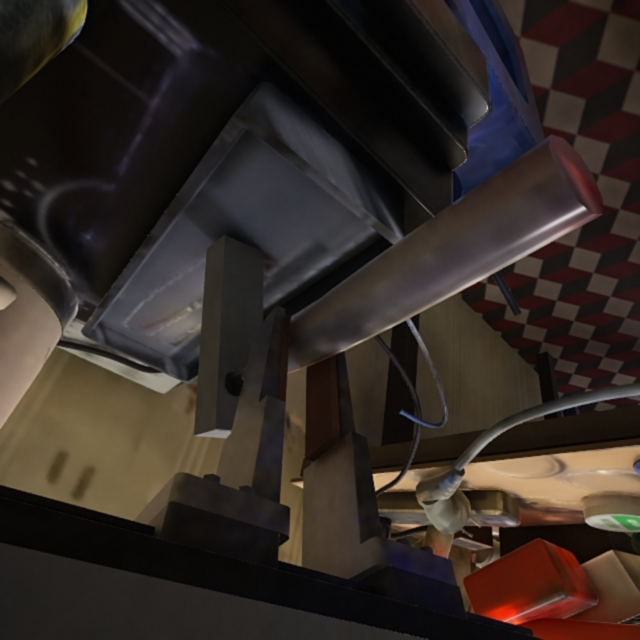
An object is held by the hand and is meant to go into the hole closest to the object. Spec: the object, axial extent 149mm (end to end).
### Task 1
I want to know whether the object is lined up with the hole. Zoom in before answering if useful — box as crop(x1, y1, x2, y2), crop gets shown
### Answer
crop(170, 320, 270, 420)
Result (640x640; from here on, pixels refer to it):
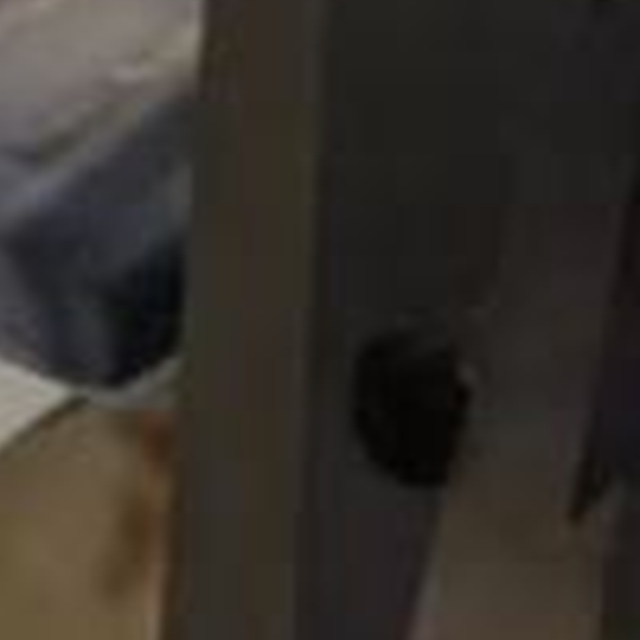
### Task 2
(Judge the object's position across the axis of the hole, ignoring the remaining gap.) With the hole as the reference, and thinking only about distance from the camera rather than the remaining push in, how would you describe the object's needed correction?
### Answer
Closer to the camera
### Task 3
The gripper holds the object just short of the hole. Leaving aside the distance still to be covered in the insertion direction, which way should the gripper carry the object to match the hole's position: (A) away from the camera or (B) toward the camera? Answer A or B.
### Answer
B
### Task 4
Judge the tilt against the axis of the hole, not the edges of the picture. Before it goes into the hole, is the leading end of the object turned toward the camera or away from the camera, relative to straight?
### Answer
away
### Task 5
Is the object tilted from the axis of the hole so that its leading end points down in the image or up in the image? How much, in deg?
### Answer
5 deg down
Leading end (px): (506, 358)
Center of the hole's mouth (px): (421, 403)
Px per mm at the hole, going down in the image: 14.1
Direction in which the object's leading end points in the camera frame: [-0.55, 0.36, 0.75]
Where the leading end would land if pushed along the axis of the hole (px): (450, 380)
